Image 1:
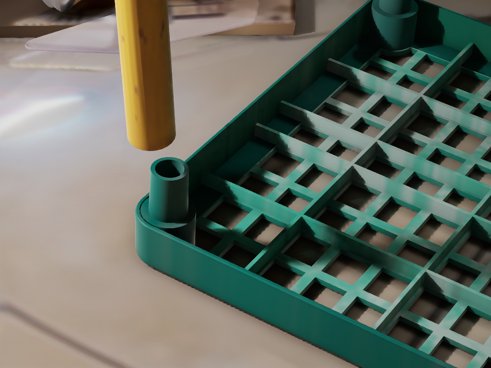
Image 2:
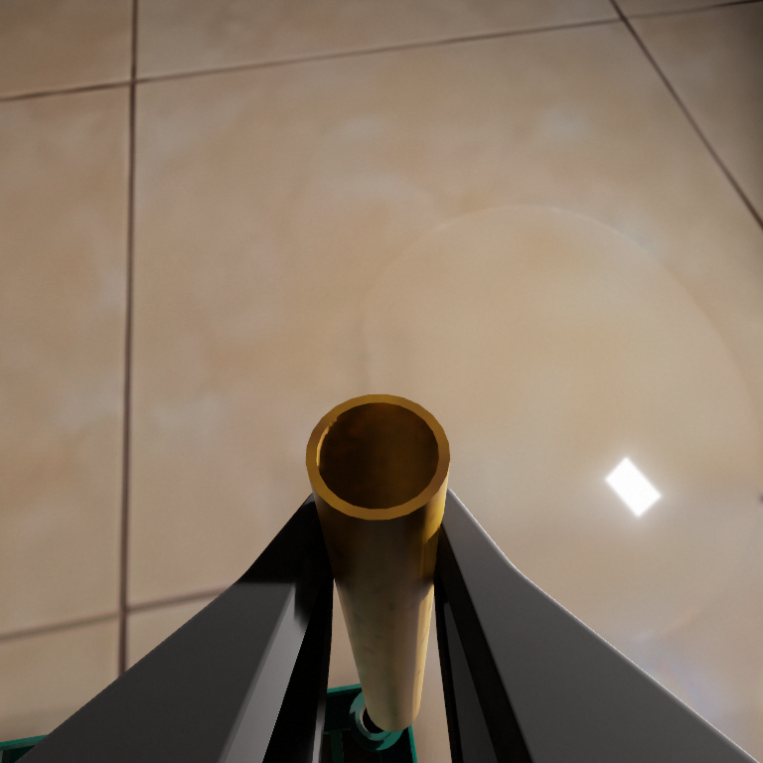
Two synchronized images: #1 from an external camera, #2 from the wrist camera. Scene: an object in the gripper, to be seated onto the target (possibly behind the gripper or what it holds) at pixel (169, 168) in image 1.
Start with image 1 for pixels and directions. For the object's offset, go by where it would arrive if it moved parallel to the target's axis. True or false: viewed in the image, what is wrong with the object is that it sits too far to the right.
False
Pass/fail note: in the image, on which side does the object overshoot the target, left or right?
Left
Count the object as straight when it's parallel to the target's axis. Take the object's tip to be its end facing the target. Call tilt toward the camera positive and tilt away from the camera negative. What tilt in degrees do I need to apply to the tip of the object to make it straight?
+5°
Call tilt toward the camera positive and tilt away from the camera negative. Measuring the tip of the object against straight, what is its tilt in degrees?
-5°
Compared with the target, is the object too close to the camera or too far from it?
Too far
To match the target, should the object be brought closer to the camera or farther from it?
Closer
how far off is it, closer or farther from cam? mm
farther, 1.5 mm
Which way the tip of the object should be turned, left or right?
It should be turned to the left.
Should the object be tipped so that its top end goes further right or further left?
right
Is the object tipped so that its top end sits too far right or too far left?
left
